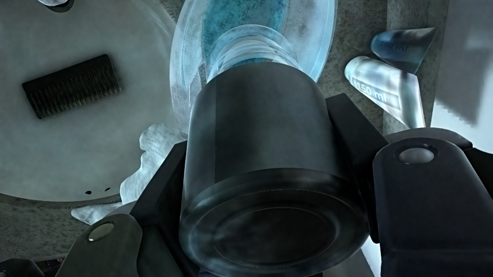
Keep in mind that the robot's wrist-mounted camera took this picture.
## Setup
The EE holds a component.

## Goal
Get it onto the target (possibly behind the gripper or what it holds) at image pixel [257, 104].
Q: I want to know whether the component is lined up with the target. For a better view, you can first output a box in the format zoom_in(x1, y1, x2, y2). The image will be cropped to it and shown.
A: zoom_in(110, 7, 380, 277)
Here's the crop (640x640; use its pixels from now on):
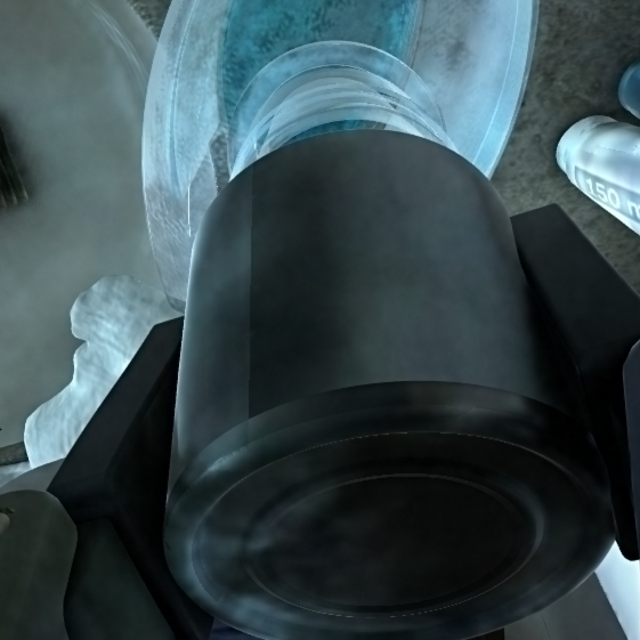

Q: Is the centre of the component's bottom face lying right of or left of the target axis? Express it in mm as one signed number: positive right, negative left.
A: -0.7

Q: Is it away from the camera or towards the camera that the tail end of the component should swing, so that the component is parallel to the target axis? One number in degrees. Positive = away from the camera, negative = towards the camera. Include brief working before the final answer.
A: If it were straight, the component would be seen about 24° from end-on
It's seen about 38° from end-on
Its tail end leans 38 - 24 = 14° away from the camera, so its leading end points towards the camera
Final answer: -14

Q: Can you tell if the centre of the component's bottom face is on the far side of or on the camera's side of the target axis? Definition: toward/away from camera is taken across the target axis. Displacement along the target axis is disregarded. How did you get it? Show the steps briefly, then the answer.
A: Leading end at (353, 272), target at (351, 230)
Gap along the axis ≈ 7.3 mm
Pushed straight on, it lands at (349, 252)
Its miss has a component of 21.6 px away from the camera
Scale that way ≈ 6.53 px/mm
Offset = 21.6 / 6.53 = 3.3 mm
Final answer: far side
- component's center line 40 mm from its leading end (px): (389, 540)
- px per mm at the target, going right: 7.1
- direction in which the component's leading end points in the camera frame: [-0.05, -0.65, 0.76]
